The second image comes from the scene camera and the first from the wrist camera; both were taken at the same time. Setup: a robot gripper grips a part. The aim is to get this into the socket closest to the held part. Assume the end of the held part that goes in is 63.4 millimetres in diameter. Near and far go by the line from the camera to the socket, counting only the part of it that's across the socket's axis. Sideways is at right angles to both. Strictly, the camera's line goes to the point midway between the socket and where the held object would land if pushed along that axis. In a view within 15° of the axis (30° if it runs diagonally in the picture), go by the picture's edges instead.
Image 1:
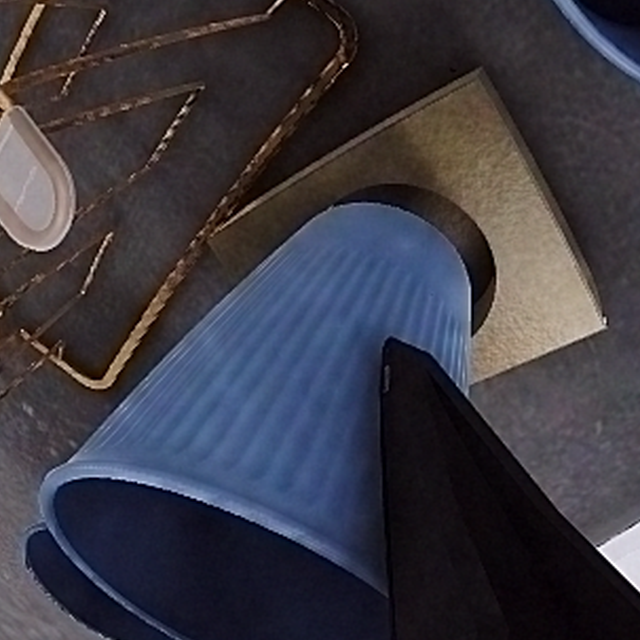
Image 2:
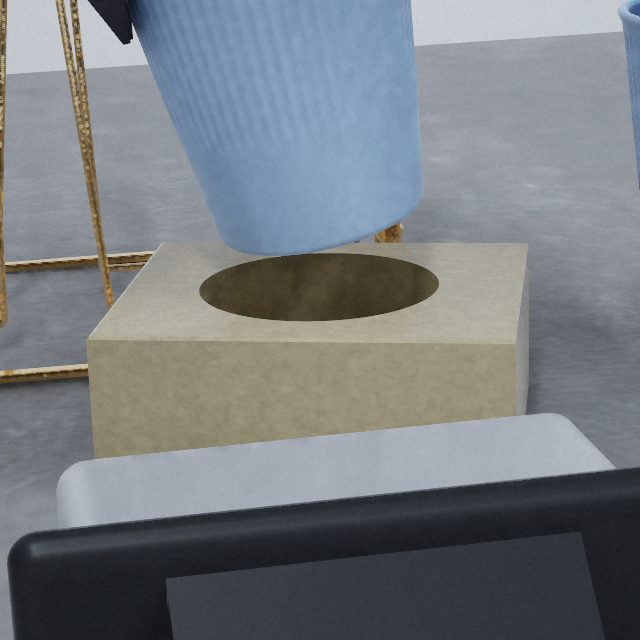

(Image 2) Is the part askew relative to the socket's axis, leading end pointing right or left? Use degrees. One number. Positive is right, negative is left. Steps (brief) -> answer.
Leading end at (321, 215)
50 mm back along its center line: (280, 38)
If it were straight, that would be at (315, 30)
The difference has a component of 35.0 px left
At about 3.83 px/mm, that's 35.0 / 3.83 = 9.1 mm
Its rear end leans asin(9.1 / 50) = 10° that way, so its leading end points right
=> 10

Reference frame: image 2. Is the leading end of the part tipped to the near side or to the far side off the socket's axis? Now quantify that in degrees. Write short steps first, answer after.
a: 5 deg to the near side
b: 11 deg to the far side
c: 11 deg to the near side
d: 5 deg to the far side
If it were straight, the part would be seen about 76° from end-on
It's seen about 71° from end-on
Its rear end leans 76 - 71 = 5° to the near side, so its leading end points to the far side
=> d

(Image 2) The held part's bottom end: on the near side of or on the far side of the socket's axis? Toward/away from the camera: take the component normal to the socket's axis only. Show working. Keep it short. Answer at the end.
Image 2: leading end at (321, 215), socket at (319, 285)
Image 1: leading end at (378, 284), socket at (397, 278)
Let g be the gap along the axis, d the offset away from image 2's camera, and s the offset to the right in image 2
s ≈ 1.4 mm
In image 2 it looks 18.9 mm out along the axis: 0.96 g + 0.28 d = 18.9
In image 1 it looks -4.7 mm across the axis (right is positive): -0.86 d + 0.51 s = -4.7
Solving: g = 17.9 mm, d = 6.3 mm
=> far side

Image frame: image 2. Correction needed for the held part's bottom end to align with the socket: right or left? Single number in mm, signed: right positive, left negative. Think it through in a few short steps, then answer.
Leading end at (321, 215), socket at (319, 285)
Gap along the axis ≈ 17.9 mm
Pushed straight in, it lands at (324, 278)
Its miss has a component of 5.3 px right
Scale that way ≈ 3.69 px/mm
Offset = 5.3 / 3.69 = 1.4 mm
=> -1.4
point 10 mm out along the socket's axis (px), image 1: (392, 291)
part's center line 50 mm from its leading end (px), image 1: (323, 402)
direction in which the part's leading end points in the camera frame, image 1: [0.27, -0.65, 0.71]
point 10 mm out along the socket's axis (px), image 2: (317, 249)
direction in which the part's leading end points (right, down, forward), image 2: [0.21, 0.90, 0.38]
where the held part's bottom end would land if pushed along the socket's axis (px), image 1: (388, 261)

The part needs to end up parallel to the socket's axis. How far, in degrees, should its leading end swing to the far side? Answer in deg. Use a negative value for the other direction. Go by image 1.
12

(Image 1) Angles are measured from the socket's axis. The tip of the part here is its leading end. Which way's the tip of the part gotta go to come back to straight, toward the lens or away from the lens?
Away
